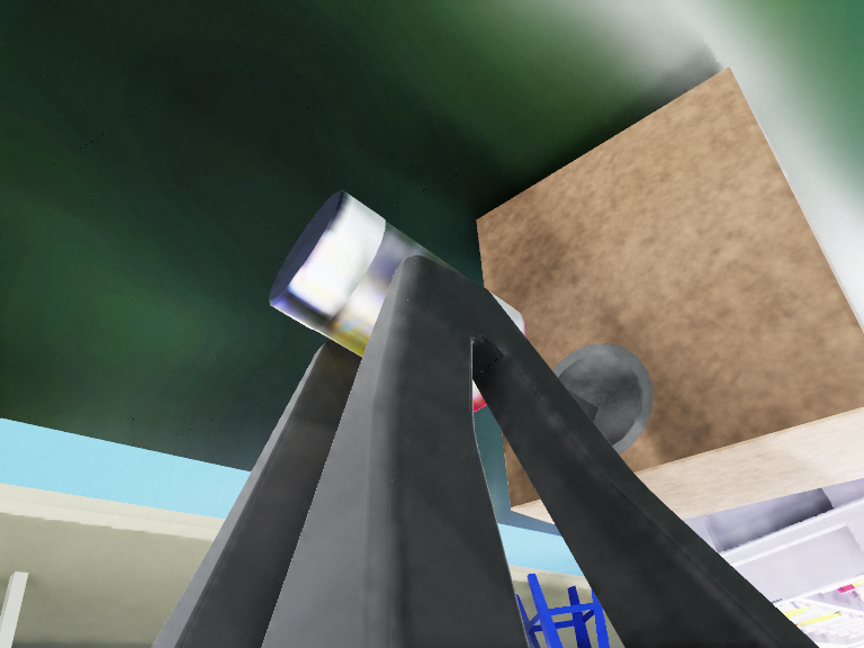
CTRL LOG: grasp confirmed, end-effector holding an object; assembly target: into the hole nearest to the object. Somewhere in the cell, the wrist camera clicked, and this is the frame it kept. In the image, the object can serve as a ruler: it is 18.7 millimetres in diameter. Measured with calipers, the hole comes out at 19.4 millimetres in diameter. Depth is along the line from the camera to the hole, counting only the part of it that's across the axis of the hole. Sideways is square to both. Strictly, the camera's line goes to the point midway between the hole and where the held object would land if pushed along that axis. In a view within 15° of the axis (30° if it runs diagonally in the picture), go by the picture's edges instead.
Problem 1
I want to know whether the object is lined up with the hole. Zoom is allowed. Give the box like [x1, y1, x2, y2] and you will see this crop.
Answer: [230, 160, 710, 640]
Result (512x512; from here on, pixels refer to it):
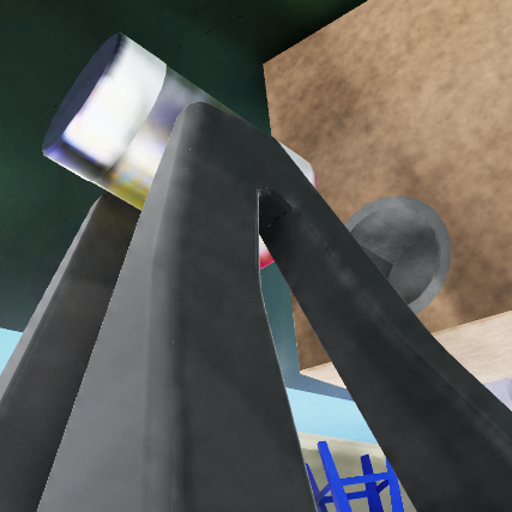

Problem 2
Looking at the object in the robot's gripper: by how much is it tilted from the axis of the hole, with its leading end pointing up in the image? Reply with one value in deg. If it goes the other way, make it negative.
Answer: -2

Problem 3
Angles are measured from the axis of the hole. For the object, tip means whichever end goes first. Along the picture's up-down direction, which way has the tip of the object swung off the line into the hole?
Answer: Downward

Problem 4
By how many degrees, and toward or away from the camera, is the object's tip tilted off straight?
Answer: 19 degrees, toward the camera.

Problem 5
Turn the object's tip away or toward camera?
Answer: away

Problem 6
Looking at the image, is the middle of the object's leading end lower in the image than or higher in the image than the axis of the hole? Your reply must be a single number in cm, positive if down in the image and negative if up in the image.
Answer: 0.33

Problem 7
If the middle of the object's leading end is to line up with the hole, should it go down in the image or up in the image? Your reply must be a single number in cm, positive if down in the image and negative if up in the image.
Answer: -0.33

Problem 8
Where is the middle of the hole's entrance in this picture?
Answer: [386, 257]

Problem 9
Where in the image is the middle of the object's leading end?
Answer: [274, 215]

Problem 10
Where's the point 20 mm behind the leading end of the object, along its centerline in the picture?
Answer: [165, 146]

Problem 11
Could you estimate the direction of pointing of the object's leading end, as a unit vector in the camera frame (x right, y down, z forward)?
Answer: [0.78, 0.50, 0.37]

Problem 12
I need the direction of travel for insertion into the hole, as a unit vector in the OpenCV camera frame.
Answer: [0.66, 0.38, 0.65]

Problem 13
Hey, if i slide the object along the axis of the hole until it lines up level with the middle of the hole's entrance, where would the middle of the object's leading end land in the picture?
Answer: [378, 274]

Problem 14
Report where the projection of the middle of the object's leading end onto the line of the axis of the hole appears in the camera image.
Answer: [284, 195]

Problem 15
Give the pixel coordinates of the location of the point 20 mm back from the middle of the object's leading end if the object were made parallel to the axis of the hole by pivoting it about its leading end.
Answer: [181, 162]

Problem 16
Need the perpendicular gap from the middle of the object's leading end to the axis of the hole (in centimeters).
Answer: 0.33
